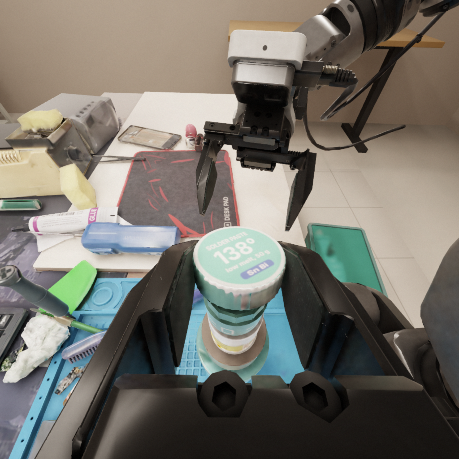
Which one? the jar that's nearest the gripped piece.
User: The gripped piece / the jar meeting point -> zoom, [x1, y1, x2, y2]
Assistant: [170, 210, 320, 360]
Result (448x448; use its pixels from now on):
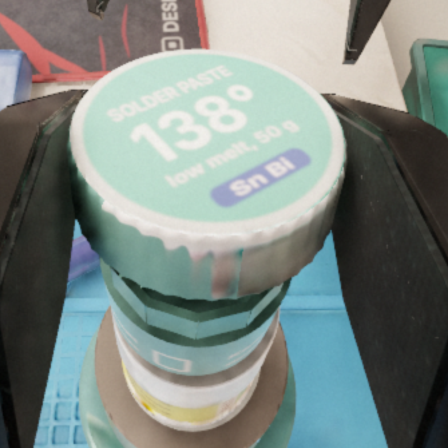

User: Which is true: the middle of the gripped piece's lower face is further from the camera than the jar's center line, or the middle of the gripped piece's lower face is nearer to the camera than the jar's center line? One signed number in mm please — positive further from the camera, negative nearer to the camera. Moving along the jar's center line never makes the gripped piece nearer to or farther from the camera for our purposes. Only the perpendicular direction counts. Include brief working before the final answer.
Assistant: Bottom at [202, 187], jar at [199, 222]
Gap along the axis ≈ 15.3 mm
Pushed straight on, it lands at [198, 231]
Its miss has a component of 9.4 px nearer to the camera
Scale that way ≈ 5.64 px/mm
Offset = 9.4 / 5.64 = 1.7 mm
Answer: -1.7

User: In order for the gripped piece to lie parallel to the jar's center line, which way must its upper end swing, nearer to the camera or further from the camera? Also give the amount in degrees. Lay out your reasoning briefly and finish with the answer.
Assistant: If it were straight, the gripped piece would be seen about 28° from end-on
It's seen about 43° from end-on
Its upper end leans 43 - 28 = 15° further from the camera, so its bottom points nearer to the camera
Answer: nearer, 15 degrees

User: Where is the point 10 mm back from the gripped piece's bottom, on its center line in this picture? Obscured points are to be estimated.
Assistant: [206, 137]

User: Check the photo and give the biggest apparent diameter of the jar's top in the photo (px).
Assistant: 195 px

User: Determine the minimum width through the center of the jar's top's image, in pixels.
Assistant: 179 px

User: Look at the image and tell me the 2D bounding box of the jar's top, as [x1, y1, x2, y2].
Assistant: [101, 139, 296, 323]

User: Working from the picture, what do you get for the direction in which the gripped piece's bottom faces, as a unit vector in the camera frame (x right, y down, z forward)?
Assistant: [-0.03, 0.81, 0.58]
